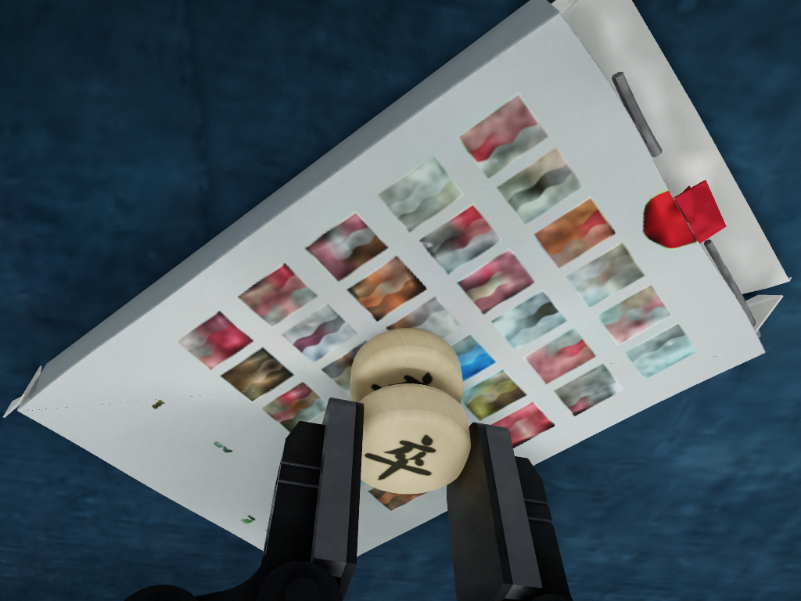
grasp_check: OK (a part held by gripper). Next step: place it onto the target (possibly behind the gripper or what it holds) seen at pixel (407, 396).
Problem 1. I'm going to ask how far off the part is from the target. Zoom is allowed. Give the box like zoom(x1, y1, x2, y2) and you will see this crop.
zoom(310, 320, 500, 510)
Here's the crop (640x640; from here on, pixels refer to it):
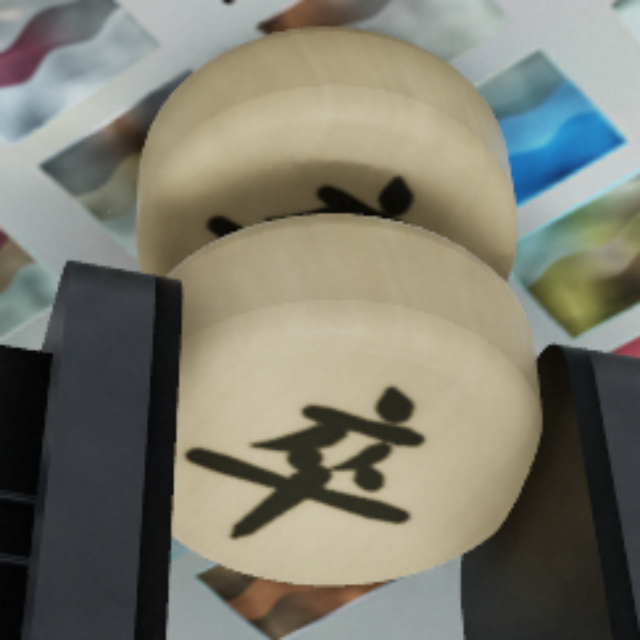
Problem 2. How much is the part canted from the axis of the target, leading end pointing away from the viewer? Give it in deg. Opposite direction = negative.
-5
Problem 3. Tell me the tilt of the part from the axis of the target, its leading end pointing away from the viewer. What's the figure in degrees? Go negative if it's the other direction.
-5
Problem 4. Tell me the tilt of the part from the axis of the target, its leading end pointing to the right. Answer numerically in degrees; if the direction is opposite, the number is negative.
2
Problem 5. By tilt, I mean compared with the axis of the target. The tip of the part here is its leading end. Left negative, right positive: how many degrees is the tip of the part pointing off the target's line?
2°
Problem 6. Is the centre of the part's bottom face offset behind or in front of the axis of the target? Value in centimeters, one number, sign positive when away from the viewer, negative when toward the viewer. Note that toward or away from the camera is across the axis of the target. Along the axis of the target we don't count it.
0.05
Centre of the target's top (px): [328, 258]
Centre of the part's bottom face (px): [330, 343]
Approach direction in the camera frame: [-0.03, -0.55, 0.83]
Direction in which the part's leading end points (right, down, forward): [-0.01, -0.62, 0.78]
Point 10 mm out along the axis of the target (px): [334, 366]
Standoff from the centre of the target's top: 0.74 cm
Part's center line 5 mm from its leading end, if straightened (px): [333, 400]
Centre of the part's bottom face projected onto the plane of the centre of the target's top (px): [326, 264]
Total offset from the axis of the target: 0.05 cm
